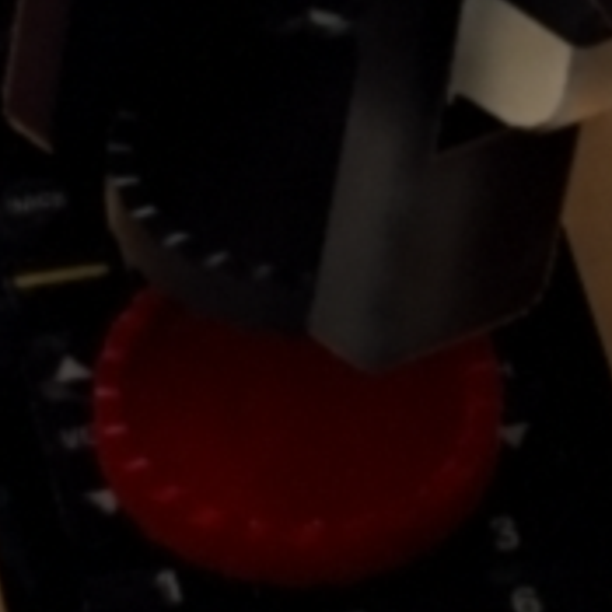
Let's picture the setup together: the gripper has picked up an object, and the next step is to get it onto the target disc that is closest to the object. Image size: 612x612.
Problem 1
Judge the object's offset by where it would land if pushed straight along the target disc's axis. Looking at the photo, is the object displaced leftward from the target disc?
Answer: No
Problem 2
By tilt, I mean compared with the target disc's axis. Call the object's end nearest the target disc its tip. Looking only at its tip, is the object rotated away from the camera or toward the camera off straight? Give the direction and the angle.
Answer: Toward the camera, 7°
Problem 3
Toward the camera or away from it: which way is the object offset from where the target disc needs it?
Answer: Away
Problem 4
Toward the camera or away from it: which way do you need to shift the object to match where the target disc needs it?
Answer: Toward
